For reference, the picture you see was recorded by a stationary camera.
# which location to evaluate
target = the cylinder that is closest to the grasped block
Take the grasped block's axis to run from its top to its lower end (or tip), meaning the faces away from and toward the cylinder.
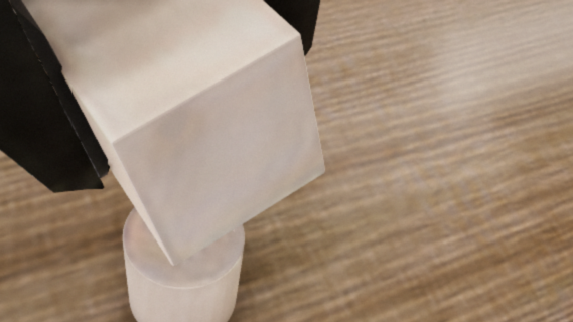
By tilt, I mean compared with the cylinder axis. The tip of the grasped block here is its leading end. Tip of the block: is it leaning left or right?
Right.
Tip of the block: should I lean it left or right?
Left.
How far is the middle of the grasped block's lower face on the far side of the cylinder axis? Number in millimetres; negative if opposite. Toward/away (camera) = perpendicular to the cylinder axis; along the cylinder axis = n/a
-1
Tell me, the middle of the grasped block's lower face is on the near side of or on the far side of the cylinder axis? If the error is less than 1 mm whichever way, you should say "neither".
Near side
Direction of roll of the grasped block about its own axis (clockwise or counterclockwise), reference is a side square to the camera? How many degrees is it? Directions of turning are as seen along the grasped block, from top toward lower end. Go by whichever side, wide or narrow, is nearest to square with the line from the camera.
Counterclockwise, 12°
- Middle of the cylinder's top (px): (184, 234)
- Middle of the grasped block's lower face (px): (171, 116)
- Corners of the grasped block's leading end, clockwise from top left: (44, 68), (169, 4), (329, 175), (174, 268)
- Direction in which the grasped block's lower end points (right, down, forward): [0.17, 0.59, 0.79]
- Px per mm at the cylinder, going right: 4.2
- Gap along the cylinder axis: 43 mm
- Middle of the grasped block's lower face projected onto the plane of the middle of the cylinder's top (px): (171, 238)
